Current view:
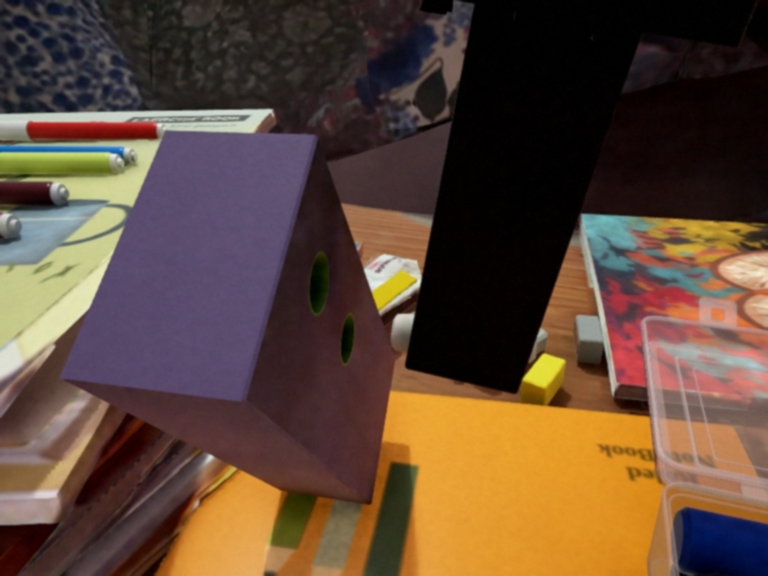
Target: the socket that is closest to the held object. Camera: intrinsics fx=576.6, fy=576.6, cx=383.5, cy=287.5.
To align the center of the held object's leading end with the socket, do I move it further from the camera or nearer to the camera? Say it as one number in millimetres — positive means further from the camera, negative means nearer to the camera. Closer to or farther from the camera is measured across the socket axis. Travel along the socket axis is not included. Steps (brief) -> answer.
Leading end at x=391, y=332, socket at x=347, y=339
Gap along the axis ≈ 10.4 mm
Pushed straight in, it lands at x=346, y=327
Its miss has a component of 2.5 px nearer to the camera
Scale that way ≈ 1.1 px/mm
Offset = 2.5 / 1.1 = 2.3 mm
Answer: 2.3
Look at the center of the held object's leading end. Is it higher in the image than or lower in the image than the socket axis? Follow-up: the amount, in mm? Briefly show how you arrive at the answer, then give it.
Leading end at x=391, y=332, socket at x=347, y=339
Gap along the axis ≈ 10.4 mm
Pushed straight in, it lands at x=346, y=327
Its miss has a component of 11.2 px toward the top of the picture
Scale that way ≈ 4.35 px/mm
Offset = 11.2 / 4.35 = 2.6 mm
Answer: higher, 2.6 mm
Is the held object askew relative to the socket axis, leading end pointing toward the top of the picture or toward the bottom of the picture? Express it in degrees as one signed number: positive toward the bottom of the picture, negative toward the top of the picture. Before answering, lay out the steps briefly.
Leading end at x=391, y=332
30 mm back along its center line: x=528, y=342
If it were straight, that would be at x=527, y=345
The difference has a component of 3.3 px toward the top of the picture
At about 4.67 px/mm, that's 3.3 / 4.67 = 0.7 mm
Its tail end leans asin(0.7 / 30) = 1° that way, so its leading end points toward the bottom of the picture
Answer: 1
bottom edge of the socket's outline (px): x=345, y=363
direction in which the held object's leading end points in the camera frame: [-0.98, -0.06, 0.20]
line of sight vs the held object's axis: 79 degrees
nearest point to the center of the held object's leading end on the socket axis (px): x=391, y=343
